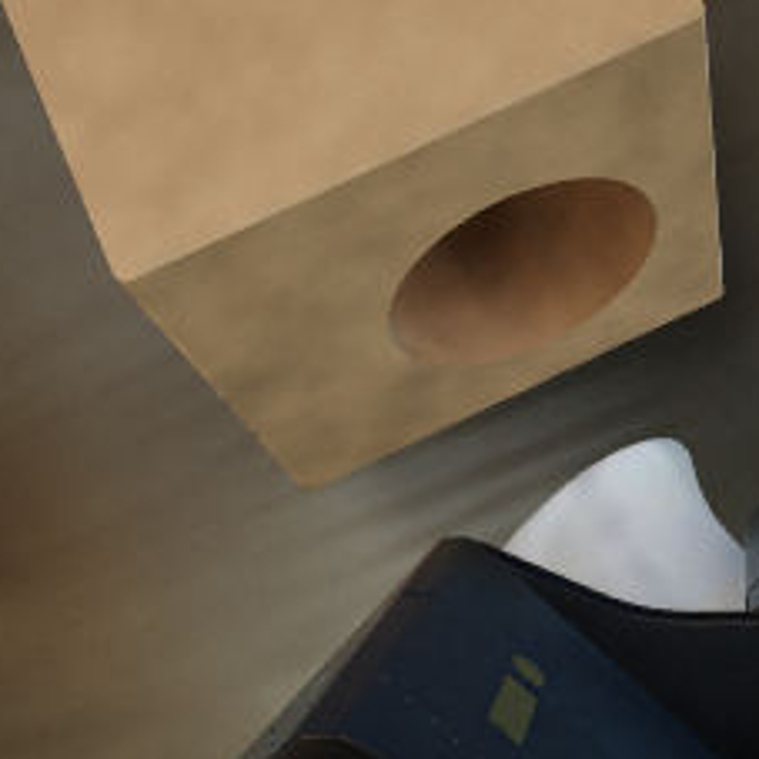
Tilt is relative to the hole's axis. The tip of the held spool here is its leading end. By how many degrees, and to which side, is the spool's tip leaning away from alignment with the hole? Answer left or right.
14 degrees, left
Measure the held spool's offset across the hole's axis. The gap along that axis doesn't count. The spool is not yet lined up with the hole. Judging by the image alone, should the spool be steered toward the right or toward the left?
Toward the right
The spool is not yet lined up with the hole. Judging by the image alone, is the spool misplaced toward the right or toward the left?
Toward the left
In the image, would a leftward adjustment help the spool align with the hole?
No
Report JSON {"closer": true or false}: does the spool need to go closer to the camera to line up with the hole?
{"closer": true}
